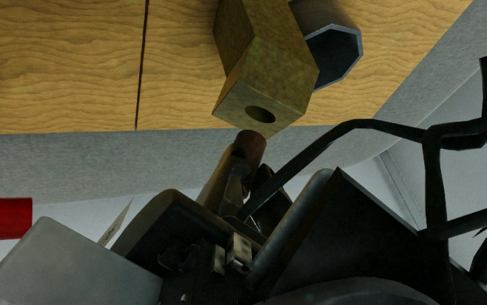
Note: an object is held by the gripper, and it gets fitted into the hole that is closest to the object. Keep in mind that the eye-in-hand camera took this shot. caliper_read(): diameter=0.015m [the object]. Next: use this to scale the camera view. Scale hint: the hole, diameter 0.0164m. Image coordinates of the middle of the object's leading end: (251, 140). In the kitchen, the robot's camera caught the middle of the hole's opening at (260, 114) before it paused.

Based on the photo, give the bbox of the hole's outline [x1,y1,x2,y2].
[244, 105, 275, 123]

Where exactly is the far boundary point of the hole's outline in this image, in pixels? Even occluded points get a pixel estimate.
(257, 120)

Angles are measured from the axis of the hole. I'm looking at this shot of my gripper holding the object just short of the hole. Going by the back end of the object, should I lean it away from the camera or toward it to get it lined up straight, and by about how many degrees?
Away from the camera, 20.5°

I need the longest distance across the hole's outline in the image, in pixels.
33 px

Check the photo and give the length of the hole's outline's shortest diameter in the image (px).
14 px

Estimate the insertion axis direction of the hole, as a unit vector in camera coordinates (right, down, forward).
[0.33, -0.90, 0.30]

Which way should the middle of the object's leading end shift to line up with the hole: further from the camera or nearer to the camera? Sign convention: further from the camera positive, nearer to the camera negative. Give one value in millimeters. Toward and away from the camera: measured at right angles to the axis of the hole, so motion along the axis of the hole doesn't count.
5

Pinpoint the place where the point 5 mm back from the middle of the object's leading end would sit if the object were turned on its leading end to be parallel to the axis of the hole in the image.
(248, 150)

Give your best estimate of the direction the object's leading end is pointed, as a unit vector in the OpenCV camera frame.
[0.28, -0.74, 0.61]

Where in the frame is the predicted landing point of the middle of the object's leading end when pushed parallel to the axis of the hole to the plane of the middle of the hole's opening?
(263, 111)
